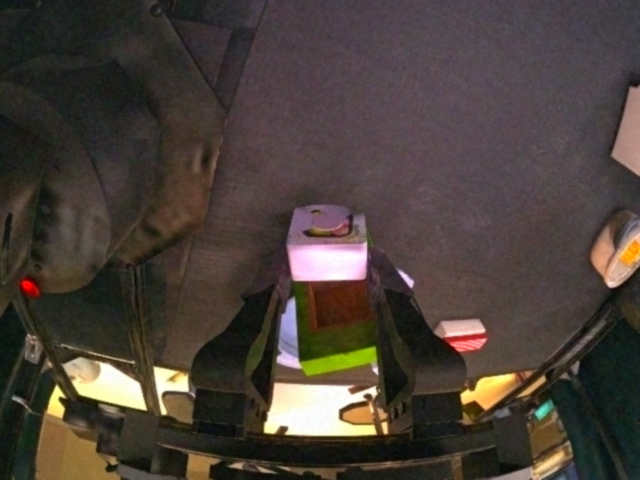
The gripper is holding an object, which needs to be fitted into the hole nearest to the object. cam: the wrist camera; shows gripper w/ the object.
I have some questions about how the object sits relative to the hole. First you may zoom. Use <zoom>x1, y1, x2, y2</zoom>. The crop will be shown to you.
<zoom>250, 180, 440, 370</zoom>
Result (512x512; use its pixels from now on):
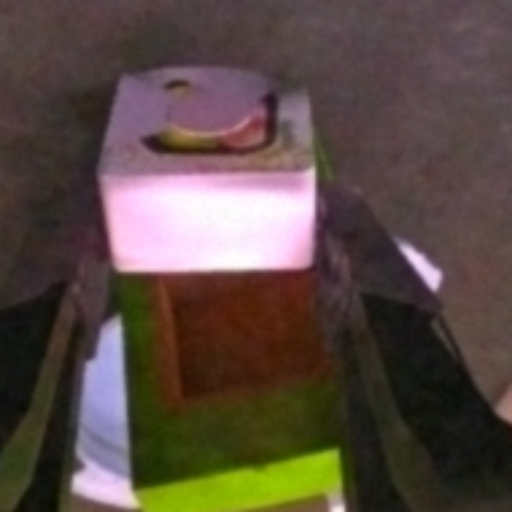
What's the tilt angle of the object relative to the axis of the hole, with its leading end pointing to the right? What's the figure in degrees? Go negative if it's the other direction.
-9
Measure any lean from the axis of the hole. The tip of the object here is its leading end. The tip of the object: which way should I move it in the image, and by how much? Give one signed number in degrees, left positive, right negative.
-9°
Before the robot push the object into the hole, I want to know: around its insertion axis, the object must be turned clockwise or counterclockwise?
Counterclockwise
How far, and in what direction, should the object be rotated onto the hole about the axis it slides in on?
8 degrees counterclockwise
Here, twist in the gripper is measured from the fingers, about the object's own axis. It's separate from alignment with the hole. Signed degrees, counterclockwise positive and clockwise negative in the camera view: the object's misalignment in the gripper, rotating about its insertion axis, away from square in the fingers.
-3°
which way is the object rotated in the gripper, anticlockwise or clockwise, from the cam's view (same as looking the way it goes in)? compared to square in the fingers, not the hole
clockwise
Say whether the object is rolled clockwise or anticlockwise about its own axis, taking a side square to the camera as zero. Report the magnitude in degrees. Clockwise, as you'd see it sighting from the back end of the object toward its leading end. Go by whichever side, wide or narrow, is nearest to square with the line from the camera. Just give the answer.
Clockwise, 5°
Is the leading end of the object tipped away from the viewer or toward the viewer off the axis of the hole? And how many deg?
Toward, 3°
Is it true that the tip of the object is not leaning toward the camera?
No
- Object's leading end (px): (216, 206)
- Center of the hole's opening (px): (247, 311)
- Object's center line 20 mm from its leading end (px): (210, 122)
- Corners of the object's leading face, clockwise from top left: (135, 153), (304, 149), (313, 270), (112, 273)
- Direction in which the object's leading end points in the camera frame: [0.07, 0.82, 0.57]
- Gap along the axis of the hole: 33.1 mm
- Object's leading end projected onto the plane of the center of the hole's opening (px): (244, 312)
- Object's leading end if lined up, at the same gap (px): (219, 206)
